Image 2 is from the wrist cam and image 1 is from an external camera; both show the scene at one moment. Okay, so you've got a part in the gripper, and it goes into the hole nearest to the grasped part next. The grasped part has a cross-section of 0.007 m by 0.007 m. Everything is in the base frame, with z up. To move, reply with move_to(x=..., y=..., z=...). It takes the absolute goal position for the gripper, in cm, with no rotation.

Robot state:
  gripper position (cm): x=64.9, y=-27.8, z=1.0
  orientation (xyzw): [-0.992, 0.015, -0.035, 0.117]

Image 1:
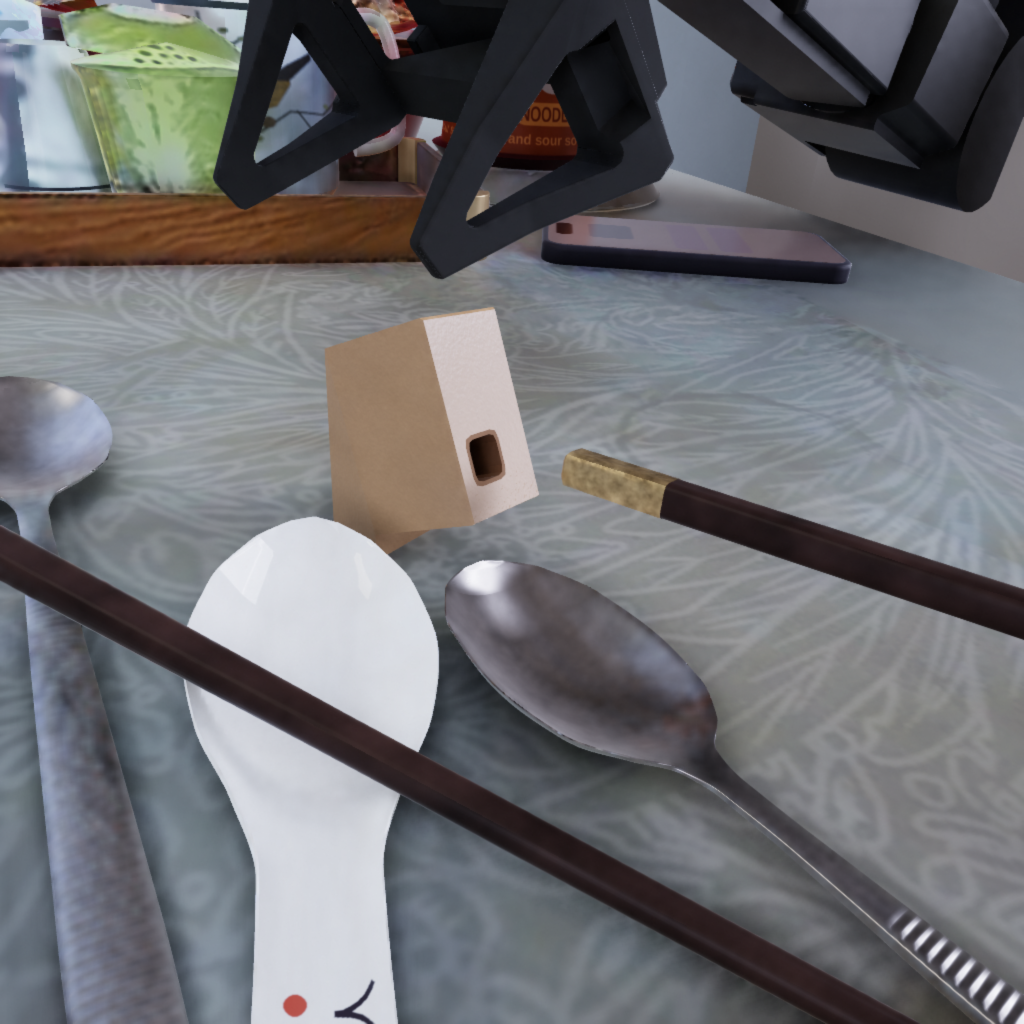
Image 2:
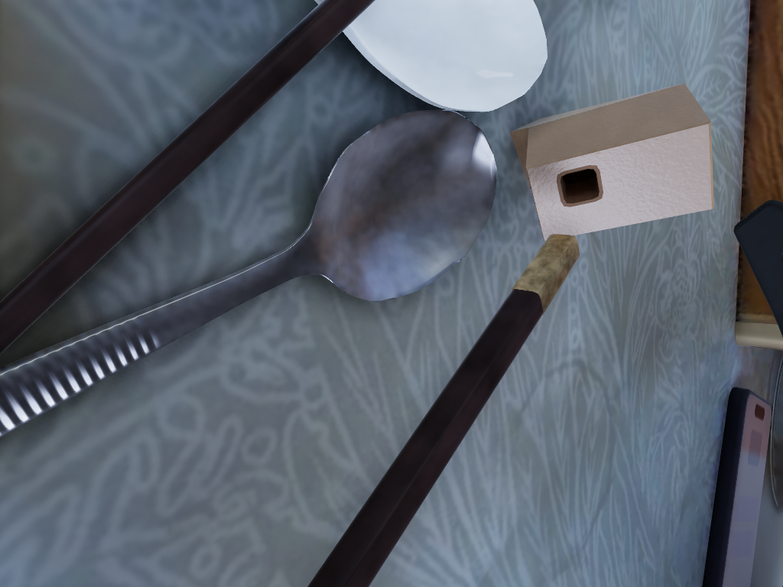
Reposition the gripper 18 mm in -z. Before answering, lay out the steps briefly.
Now at x=64.9, y=-27.8, z=1.0
Move by x=0.0, y=0.0, z=-1.8
x: 64.9 + 0.0 = 64.9
y: -27.8 + 0.0 = -27.8
z: 1.0 - 1.8 = -0.8
=> move_to(x=64.9, y=-27.8, z=-0.8)
